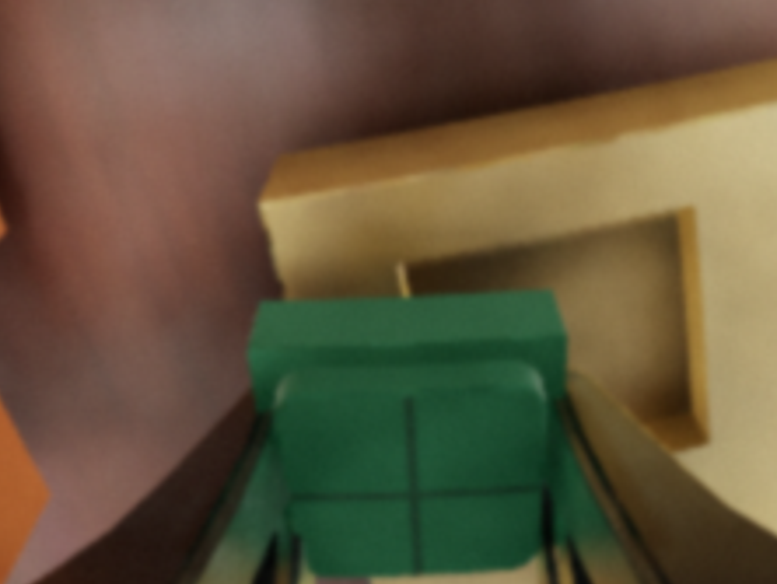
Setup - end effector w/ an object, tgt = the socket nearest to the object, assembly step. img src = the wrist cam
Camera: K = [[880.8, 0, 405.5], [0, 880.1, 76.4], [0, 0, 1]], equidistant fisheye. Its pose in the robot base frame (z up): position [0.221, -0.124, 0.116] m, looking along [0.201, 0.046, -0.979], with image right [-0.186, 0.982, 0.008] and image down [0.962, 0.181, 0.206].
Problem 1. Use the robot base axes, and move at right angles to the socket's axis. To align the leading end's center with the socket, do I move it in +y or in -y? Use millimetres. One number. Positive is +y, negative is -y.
+19
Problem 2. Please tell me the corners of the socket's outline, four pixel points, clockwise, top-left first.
[396, 264], [694, 204], [709, 444], [449, 499]
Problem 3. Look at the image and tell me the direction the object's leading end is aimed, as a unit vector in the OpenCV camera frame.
[-0.01, -0.27, 0.96]
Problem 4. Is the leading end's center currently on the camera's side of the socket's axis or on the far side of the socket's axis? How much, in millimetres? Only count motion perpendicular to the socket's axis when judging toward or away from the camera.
camera's side, 4 mm
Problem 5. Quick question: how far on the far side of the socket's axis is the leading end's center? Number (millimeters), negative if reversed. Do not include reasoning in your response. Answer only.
-4
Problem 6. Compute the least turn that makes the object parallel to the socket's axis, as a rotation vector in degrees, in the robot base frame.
[1, -4, 0]
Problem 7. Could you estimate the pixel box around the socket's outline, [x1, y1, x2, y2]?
[396, 204, 709, 499]
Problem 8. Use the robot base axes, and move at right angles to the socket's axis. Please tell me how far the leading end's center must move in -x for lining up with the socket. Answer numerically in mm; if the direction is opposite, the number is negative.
+3
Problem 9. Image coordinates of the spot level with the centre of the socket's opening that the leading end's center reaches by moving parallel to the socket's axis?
[410, 365]
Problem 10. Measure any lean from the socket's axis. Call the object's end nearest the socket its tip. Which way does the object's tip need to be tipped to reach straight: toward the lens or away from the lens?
Away from the lens, by 4°.
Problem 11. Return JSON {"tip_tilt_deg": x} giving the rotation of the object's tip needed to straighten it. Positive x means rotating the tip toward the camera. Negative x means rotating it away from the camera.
{"tip_tilt_deg": -4}
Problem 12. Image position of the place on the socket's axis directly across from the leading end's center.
[582, 411]
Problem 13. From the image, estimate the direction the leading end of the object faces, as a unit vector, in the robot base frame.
[-0.06, -0.01, -1.00]
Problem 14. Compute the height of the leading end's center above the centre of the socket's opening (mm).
11 mm
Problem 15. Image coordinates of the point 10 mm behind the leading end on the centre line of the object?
[413, 469]
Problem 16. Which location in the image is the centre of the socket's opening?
[567, 365]
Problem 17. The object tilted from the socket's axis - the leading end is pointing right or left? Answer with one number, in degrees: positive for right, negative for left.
+1
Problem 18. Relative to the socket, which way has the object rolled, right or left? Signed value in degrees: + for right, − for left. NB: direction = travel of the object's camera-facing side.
+8
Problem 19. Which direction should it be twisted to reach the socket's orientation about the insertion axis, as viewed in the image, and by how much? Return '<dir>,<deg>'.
counterclockwise,8
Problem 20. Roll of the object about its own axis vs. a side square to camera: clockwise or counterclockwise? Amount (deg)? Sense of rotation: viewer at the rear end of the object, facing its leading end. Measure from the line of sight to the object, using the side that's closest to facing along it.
counterclockwise, 1°
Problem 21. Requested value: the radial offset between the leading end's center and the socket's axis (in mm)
20 mm
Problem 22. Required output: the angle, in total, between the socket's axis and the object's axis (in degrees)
4°
